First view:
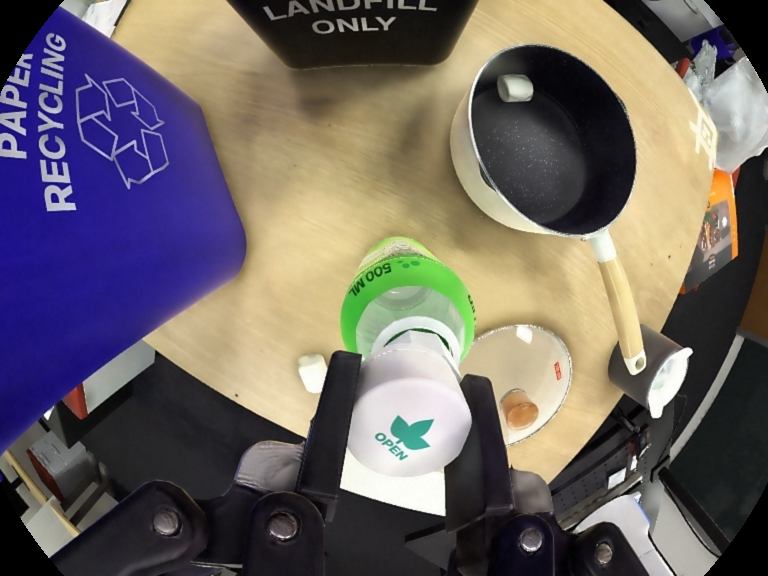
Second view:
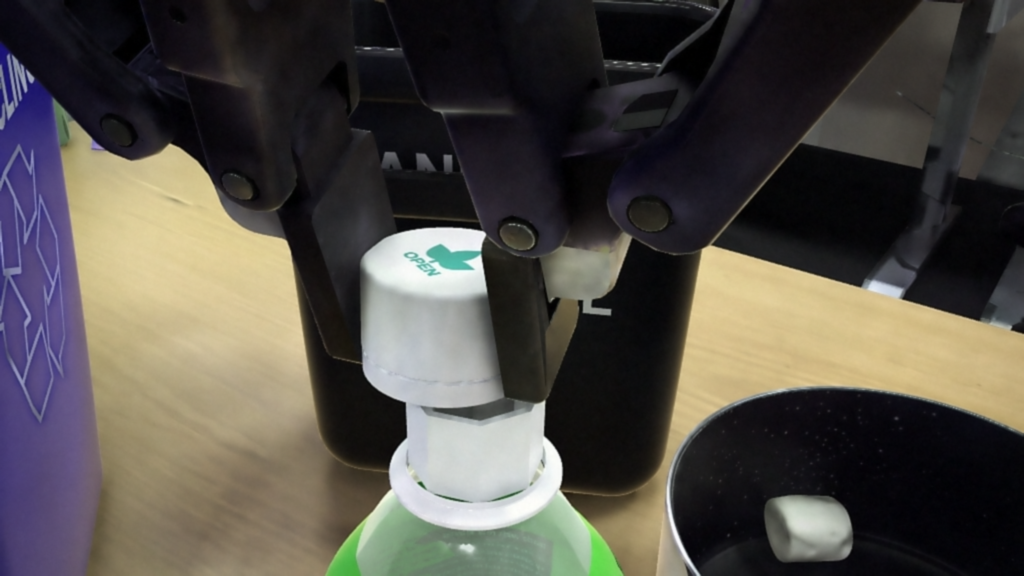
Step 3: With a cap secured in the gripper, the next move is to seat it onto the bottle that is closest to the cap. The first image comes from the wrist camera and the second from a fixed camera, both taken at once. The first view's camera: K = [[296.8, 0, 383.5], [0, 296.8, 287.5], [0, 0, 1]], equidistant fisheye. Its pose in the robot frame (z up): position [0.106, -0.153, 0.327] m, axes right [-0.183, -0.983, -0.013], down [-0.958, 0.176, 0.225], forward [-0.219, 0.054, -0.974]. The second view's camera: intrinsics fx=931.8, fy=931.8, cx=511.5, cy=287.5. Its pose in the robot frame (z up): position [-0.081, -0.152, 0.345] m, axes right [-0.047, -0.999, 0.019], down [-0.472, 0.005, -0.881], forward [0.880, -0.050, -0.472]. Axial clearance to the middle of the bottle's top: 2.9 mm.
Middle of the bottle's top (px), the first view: [421, 388]
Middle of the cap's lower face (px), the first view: [403, 391]
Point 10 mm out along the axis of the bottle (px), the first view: [424, 407]
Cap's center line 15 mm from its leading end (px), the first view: [407, 420]
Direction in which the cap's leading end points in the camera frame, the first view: [0.00, -0.17, 0.99]
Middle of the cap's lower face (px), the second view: [447, 364]
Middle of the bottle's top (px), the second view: [476, 383]
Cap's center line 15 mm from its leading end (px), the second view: [448, 288]
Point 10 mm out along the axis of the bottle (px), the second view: [476, 335]
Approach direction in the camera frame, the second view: [-0.02, 0.88, 0.47]
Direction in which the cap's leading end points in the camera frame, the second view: [-0.04, 0.91, 0.42]
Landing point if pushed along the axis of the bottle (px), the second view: [447, 378]
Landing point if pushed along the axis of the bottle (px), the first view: [403, 385]
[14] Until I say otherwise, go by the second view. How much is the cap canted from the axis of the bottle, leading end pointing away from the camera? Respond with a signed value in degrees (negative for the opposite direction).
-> -3
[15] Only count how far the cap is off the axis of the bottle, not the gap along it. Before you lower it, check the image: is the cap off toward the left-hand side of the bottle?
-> Yes
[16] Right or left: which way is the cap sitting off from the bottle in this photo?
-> left
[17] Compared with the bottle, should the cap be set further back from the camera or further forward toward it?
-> Further forward
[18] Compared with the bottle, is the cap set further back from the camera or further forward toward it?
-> Further back
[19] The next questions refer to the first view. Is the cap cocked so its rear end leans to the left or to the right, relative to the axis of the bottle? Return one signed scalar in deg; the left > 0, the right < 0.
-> -1
